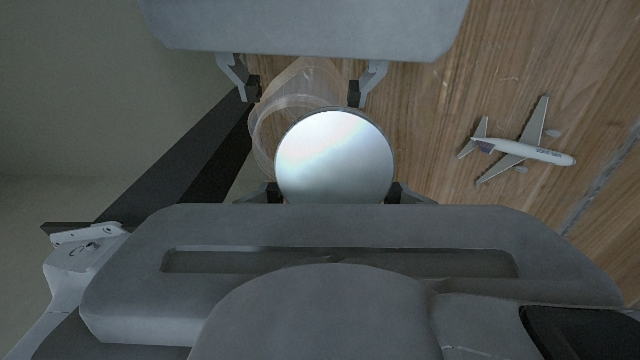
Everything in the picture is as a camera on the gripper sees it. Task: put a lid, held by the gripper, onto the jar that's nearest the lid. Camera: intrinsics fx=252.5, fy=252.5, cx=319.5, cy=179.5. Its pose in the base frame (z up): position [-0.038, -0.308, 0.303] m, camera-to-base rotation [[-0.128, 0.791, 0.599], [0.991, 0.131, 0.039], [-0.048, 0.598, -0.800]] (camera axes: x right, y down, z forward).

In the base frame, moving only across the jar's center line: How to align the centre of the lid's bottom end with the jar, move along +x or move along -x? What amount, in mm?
+x, 3.9 mm
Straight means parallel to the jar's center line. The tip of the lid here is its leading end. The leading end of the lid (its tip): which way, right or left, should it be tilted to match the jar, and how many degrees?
Left, 2°
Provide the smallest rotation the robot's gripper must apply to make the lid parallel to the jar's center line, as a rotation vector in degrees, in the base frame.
[-2, 13, 0]
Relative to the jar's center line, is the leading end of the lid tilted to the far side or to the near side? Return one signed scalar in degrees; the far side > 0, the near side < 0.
13
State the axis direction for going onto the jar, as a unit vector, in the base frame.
[0.00, 0.00, -1.00]
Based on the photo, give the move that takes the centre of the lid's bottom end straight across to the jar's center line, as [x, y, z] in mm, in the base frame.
[3.9, -26.7, 0.0]
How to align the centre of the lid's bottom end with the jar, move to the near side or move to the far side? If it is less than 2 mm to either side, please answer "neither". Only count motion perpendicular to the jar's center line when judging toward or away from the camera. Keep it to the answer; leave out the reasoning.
Far side
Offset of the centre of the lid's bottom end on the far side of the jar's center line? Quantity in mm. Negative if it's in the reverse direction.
-3.3
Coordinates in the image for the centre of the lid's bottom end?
(333, 164)
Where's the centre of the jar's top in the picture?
(299, 151)
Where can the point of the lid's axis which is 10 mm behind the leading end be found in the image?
(333, 169)
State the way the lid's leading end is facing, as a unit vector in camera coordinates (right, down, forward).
[0.05, -0.40, 0.92]
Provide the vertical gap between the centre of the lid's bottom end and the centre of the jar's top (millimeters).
18.2 mm
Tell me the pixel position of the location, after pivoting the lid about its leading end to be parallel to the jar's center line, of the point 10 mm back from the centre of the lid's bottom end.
(333, 172)
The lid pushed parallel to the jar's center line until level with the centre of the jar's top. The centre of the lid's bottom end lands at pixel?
(333, 151)
